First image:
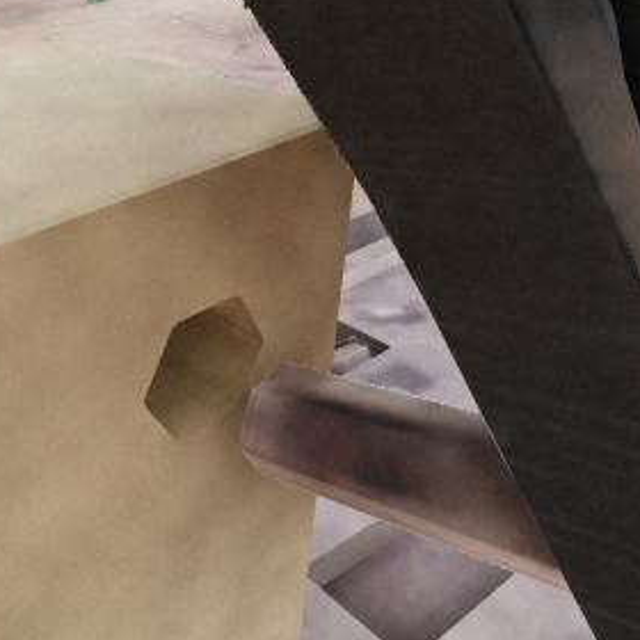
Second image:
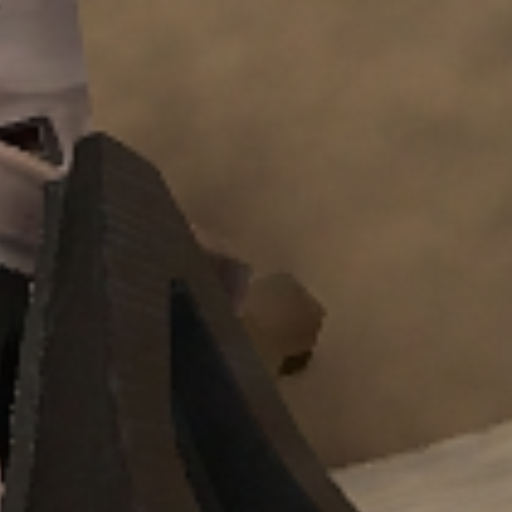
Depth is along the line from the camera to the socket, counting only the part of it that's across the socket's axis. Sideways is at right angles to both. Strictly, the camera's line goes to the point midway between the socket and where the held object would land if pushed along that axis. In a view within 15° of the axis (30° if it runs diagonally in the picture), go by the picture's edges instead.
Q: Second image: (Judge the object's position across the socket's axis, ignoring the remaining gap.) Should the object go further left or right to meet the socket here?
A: right

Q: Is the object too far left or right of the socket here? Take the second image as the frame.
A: left

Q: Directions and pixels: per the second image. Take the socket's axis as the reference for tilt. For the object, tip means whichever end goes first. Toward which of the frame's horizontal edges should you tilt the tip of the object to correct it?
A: Toward the bottom edge

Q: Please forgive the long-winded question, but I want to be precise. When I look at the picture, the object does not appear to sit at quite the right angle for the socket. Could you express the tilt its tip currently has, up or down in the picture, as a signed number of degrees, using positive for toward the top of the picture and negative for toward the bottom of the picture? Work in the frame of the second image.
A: +7°

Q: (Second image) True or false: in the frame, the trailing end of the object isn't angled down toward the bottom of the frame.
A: False

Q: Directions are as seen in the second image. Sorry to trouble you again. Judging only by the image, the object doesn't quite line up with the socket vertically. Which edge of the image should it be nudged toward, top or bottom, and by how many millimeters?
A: Bottom, 5.6 mm

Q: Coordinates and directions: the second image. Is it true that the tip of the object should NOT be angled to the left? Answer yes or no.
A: no

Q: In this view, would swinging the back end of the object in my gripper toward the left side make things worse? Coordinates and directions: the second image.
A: Yes
